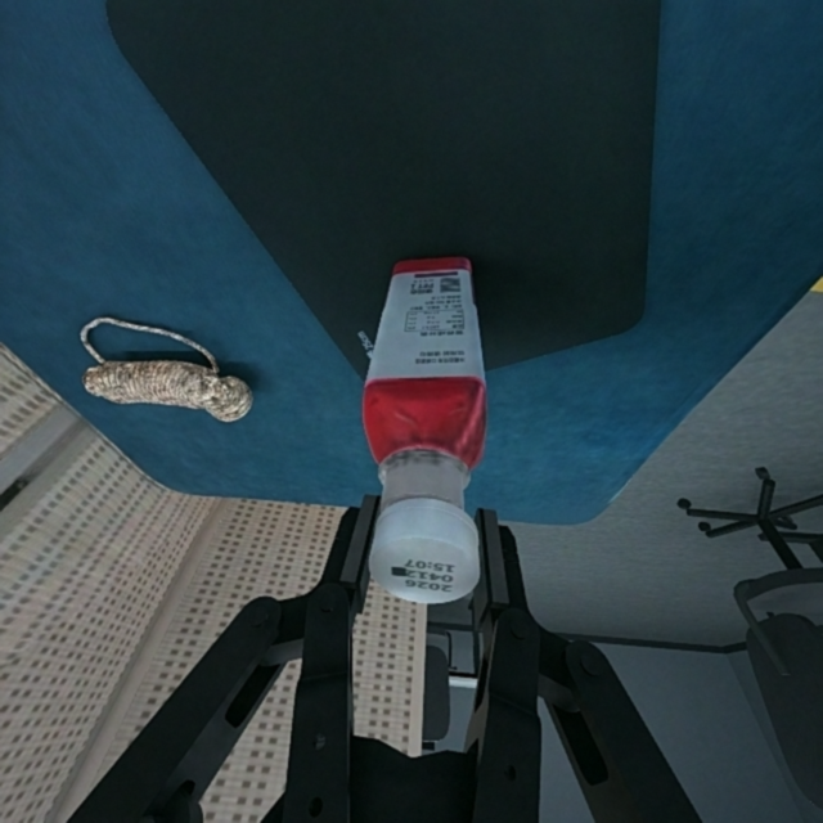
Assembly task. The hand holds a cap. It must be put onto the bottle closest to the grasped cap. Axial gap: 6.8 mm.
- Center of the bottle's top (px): (421, 514)
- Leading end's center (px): (426, 533)
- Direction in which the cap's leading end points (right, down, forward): [0.10, -0.53, 0.84]
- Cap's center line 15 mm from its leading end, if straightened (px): (424, 574)
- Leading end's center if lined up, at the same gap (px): (420, 530)
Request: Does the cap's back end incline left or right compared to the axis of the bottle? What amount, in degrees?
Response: Left, 1°
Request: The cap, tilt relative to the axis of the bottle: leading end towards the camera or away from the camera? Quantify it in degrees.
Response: Away, 15°
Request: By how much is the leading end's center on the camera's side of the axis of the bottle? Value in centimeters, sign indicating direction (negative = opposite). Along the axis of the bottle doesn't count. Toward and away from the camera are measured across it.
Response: -0.25
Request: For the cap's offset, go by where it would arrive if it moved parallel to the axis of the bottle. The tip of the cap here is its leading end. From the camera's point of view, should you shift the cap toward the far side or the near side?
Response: The near side
